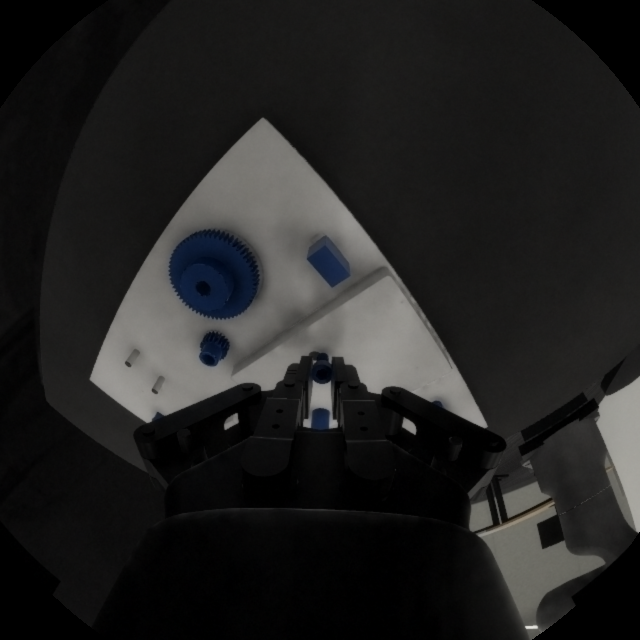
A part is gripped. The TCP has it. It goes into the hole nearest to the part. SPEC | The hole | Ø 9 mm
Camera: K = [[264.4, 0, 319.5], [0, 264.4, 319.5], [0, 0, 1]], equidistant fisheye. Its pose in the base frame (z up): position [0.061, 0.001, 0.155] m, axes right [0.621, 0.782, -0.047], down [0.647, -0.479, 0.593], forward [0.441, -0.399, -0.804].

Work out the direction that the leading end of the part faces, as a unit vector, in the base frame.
[0.31, -0.26, -0.91]
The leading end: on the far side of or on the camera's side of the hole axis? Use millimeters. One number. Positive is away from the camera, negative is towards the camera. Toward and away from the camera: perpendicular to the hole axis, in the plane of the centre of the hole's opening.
-2.7
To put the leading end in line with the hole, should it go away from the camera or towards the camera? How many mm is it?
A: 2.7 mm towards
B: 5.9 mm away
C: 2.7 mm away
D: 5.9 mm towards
C
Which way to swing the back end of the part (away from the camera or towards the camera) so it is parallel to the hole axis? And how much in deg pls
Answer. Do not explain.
24° away
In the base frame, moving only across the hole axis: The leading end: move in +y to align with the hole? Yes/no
No
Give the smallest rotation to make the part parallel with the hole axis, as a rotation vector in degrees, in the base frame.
[16, 19, 0]
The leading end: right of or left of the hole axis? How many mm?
5.6 mm right
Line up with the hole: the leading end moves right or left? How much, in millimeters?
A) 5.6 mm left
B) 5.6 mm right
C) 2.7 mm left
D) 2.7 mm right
A
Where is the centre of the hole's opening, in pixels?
(314, 356)
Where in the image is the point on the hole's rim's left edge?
(308, 355)
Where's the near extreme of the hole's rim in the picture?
(315, 351)
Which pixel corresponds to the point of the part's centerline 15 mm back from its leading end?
(322, 366)
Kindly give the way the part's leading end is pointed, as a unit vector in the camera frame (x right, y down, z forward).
[0.03, -0.21, 0.98]
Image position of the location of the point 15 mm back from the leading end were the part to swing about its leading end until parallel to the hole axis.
(321, 374)
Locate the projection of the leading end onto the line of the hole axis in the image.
(314, 360)
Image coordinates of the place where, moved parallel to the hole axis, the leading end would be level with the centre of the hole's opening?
(322, 354)
